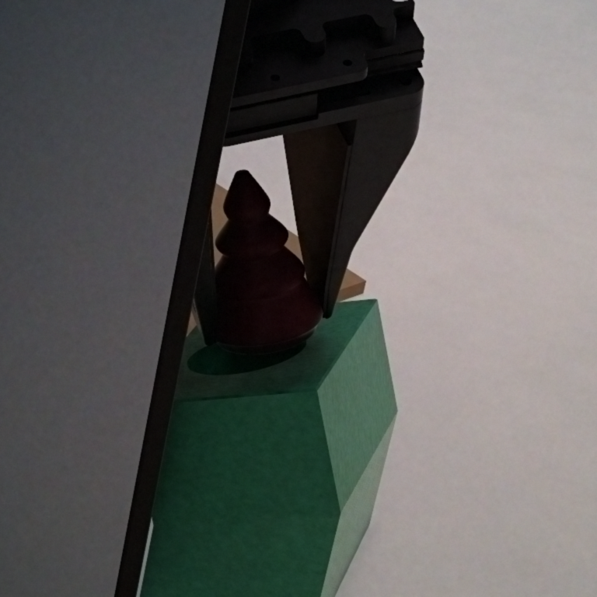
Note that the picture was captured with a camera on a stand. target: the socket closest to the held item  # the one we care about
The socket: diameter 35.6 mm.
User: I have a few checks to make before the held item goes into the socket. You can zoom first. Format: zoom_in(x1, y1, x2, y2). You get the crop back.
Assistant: zoom_in(80, 50, 440, 410)
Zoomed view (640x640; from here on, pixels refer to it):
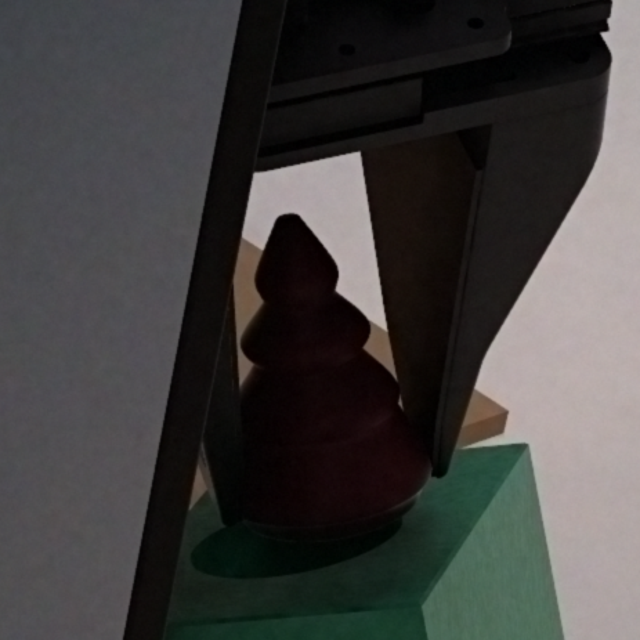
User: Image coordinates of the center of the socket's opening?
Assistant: (296, 538)
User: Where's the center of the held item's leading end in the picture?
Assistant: (331, 512)
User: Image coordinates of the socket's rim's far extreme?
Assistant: (290, 506)
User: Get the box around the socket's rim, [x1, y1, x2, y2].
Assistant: [189, 499, 402, 578]
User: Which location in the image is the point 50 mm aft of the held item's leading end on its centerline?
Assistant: (288, 224)
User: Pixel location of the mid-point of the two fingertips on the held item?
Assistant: (320, 477)
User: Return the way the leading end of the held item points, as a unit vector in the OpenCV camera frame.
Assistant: [0.13, 0.92, 0.36]
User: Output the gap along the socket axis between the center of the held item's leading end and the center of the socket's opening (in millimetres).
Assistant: 4 mm
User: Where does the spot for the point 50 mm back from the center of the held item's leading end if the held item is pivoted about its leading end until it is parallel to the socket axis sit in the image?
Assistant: (273, 221)
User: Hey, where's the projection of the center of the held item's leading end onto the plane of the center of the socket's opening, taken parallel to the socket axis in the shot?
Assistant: (336, 535)
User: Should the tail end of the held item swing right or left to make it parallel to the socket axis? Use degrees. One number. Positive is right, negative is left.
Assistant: -3
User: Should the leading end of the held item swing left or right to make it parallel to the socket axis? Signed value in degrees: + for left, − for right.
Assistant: -3
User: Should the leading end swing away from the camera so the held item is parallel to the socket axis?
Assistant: no
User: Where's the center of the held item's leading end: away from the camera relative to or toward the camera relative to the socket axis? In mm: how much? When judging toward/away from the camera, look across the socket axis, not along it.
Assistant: toward, 2 mm
